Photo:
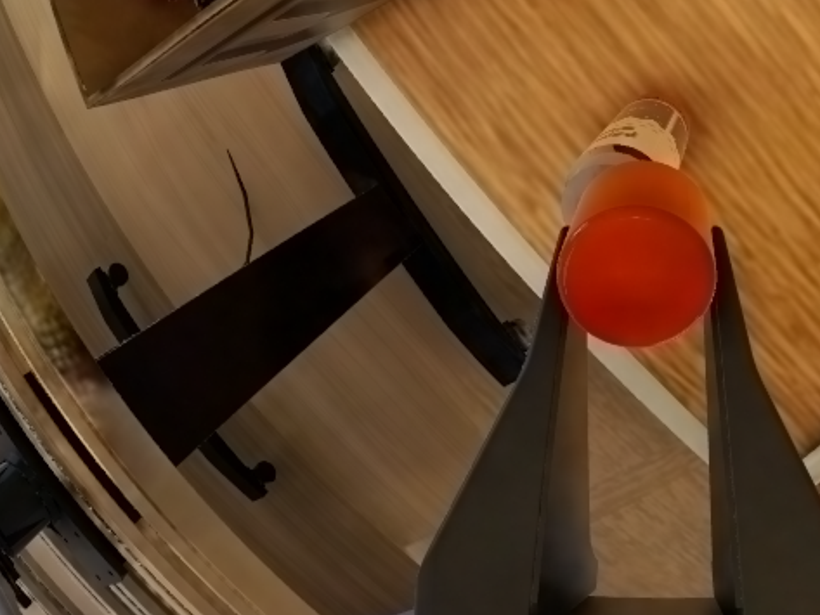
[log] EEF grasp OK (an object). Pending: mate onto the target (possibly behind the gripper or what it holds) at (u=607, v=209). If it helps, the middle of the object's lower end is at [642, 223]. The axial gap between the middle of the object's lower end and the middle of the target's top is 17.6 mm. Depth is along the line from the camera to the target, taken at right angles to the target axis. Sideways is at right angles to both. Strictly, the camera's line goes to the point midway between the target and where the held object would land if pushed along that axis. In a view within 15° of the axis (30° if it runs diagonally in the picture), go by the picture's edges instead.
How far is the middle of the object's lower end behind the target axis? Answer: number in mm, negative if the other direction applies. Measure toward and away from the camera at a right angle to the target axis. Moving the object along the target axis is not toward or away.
-7.3
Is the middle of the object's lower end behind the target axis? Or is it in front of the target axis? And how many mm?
in front, 7.3 mm
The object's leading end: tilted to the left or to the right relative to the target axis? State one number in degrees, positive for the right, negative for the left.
-5
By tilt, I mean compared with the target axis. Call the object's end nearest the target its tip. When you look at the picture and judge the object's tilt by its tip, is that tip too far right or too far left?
The tip is too far left.
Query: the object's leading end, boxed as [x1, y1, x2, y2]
[576, 159, 709, 283]
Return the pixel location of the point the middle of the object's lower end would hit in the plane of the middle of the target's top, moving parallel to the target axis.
[651, 196]
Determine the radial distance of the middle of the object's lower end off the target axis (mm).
10.9 mm
